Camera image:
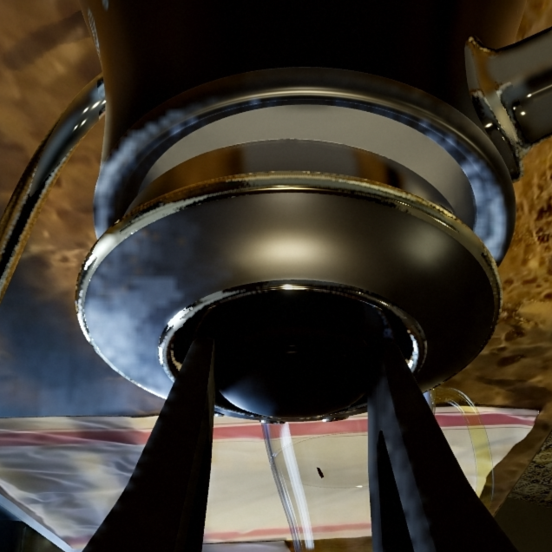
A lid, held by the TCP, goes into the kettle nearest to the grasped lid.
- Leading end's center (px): [294, 268]
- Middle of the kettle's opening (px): [309, 252]
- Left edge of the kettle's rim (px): [114, 253]
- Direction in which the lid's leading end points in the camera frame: [-0.05, -0.79, 0.61]
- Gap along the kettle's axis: 0.0092 m
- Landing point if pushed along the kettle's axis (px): [295, 233]
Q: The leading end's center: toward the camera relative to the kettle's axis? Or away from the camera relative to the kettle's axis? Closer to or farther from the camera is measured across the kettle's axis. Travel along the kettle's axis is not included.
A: Toward
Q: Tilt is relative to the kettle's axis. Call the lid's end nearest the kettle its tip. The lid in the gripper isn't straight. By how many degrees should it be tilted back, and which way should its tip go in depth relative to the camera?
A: 2°, tip toward the camera
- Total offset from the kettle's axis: 0.0074 m
